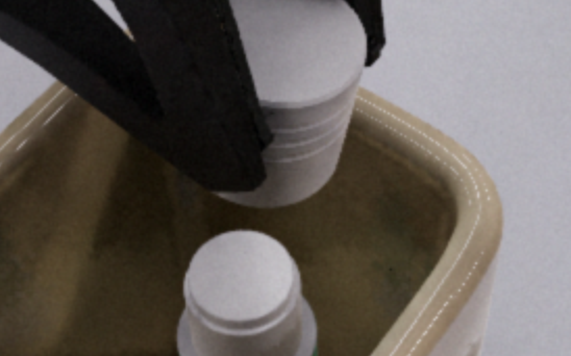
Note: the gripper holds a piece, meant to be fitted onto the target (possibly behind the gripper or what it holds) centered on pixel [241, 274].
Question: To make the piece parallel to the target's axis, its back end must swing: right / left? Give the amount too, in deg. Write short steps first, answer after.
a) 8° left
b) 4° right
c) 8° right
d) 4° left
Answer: Leading end at x=260, y=141
20 mm back along its center line: x=273, y=57
If it were straight, that would be at x=254, y=54
The difference has a component of 19.0 px right
At about 7.0 px/mm, that's 19.0 / 7.0 = 2.7 mm
Its back end leans asin(2.7 / 20) = 8° that way, so its leading end points left
Final answer: a

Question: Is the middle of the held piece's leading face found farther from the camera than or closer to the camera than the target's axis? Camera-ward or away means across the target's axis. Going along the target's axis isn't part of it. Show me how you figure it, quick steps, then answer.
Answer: Leading end at x=260, y=141, target at x=241, y=274
Gap along the axis ≈ 20.2 mm
Pushed straight on, it lands at x=265, y=215
Its miss has a component of 56.1 px farther from the camera
Scale that way ≈ 4.99 px/mm
Offset = 56.1 / 4.99 = 11.2 mm
Final answer: Farther

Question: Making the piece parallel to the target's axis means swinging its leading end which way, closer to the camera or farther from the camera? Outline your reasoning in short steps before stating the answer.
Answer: Leading end at x=260, y=141
20 mm back along its center line: x=273, y=57
If it were straight, that would be at x=254, y=54
The difference has a component of 4.3 px closer to the camera
At about 5.15 px/mm, that's 4.3 / 5.15 = 0.8 mm
Its back end leans asin(0.8 / 20) = 2° that way, so its leading end points farther from the camera
Final answer: Closer

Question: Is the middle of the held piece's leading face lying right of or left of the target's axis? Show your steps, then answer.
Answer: Leading end at x=260, y=141, target at x=241, y=274
Gap along the axis ≈ 20.2 mm
Pushed straight on, it lands at x=265, y=215
Its miss has a component of 28.4 px right
Scale that way ≈ 6.01 px/mm
Offset = 28.4 / 6.01 = 4.7 mm
Final answer: Right
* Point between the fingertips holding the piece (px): x=295, y=109
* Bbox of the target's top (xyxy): [187, 229, 295, 320]
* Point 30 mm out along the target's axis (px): x=230, y=162
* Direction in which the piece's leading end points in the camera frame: [-0.13, 0.59, 0.80]
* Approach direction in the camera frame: [0.01, 0.61, 0.79]
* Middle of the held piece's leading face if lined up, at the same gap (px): x=234, y=202
